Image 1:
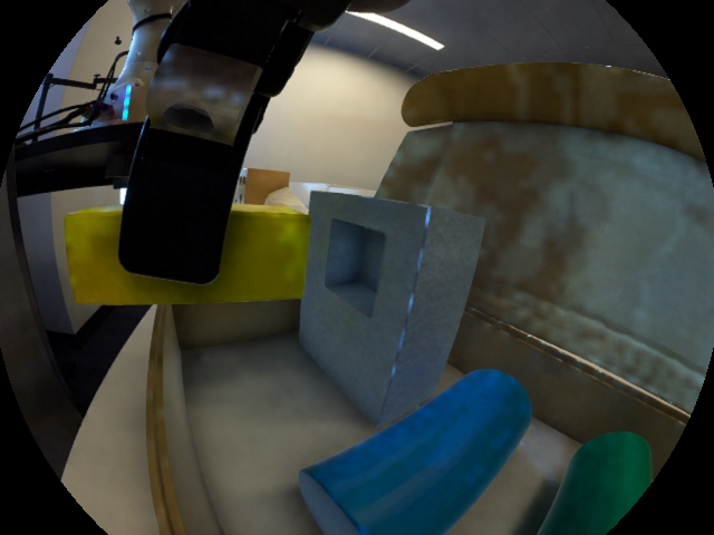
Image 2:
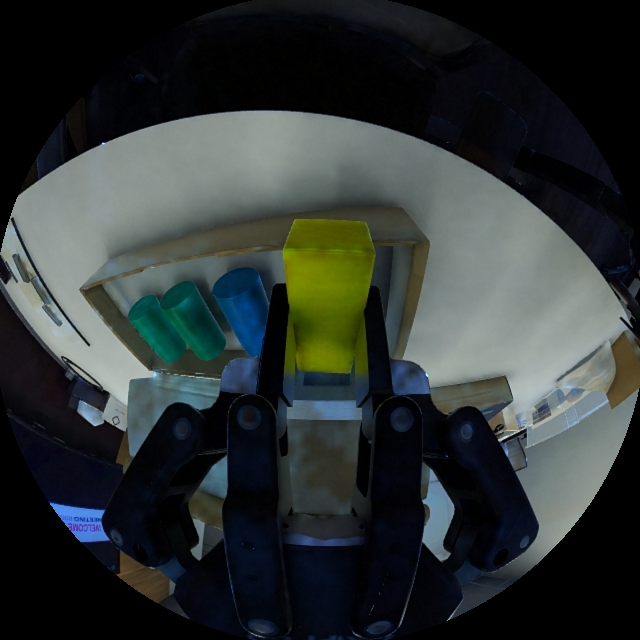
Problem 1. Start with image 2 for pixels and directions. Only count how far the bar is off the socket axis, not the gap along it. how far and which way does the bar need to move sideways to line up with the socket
0.9 mm left

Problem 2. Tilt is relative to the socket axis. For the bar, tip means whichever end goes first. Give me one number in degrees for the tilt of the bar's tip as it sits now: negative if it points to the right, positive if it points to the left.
+6°

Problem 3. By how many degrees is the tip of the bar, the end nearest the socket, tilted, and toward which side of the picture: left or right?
6° to the left

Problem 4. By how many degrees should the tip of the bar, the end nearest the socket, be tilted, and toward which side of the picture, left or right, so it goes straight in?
6° to the right

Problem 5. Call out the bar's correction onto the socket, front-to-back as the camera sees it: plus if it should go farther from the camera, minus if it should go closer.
+5.4 mm

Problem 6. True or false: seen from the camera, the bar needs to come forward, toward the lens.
False

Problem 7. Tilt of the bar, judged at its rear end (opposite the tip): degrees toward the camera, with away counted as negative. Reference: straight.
2°

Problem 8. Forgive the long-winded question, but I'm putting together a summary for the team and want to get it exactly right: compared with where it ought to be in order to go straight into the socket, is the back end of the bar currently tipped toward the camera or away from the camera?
Toward

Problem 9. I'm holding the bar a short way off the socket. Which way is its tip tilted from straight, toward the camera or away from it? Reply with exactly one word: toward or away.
away
